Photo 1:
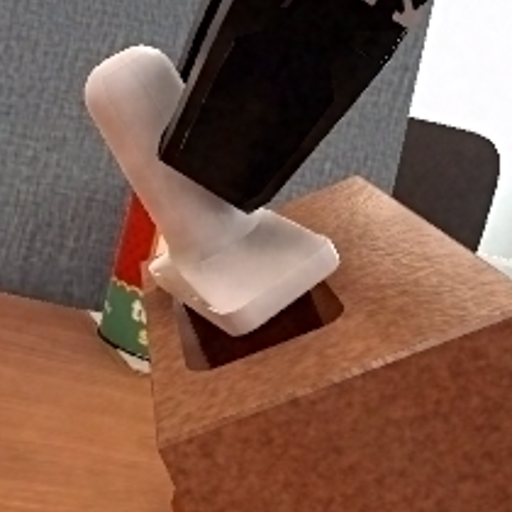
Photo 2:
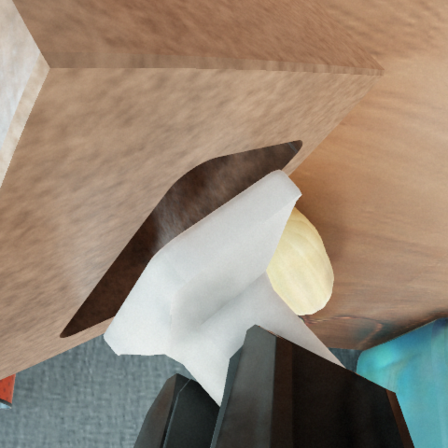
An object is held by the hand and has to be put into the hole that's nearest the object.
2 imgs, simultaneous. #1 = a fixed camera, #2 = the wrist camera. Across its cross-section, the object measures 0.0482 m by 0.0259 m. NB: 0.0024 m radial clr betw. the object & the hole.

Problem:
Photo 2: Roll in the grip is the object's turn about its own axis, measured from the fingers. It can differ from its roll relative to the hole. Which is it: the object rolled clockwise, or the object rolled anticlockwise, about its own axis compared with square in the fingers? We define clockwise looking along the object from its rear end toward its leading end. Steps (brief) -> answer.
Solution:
Across its leading end, its midline runs from (117, 307) to (228, 228)
Square in the fingers, that would run from (124, 299) to (219, 238)
So it's rolled about 16° anticlockwise
So: Anticlockwise

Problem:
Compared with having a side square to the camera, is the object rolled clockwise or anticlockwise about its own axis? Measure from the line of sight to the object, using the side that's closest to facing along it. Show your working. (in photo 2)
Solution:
Across its leading end, its midline runs from (117, 307) to (228, 228)
Square to the camera, that would run from (118, 312) to (235, 218)
So it's rolled about 26° clockwise
So: Clockwise

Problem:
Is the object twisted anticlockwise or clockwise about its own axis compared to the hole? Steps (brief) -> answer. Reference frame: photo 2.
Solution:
Across its leading end, its midline runs from (117, 307) to (228, 228)
Matched to the hole, that would run from (125, 298) to (218, 239)
So it's rolled about 18° anticlockwise
So: Anticlockwise

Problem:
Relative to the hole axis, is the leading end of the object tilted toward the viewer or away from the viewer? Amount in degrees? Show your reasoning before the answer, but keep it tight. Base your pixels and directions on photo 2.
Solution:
If it were straight, the object would be seen about 78° from end-on
It's seen about 84° from end-on
Its rear end leans 84 - 78 = 6° away from the viewer, so its leading end points toward the viewer
So: Toward, 6°

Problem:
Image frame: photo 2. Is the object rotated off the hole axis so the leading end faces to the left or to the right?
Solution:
Left

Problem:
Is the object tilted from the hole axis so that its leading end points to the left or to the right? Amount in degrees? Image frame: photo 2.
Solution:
Left, 4°

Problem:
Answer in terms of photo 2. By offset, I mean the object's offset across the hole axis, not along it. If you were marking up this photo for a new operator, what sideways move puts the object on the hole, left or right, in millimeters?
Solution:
Right, 0.8 mm

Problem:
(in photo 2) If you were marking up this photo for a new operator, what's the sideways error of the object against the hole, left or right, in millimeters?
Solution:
Left, 0.8 mm
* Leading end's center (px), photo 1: (238, 274)
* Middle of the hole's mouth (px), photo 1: (241, 287)
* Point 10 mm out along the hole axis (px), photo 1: (224, 246)
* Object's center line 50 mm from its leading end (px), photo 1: (121, 72)
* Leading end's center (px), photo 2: (176, 265)
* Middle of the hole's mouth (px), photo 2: (171, 250)
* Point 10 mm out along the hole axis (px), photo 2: (205, 298)
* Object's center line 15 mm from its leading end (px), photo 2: (234, 333)
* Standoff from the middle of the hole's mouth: 2.7 mm
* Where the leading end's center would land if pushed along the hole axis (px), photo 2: (168, 253)
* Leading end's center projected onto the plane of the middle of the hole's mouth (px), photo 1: (243, 285)

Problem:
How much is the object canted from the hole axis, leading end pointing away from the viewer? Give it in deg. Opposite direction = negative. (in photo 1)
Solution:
-1
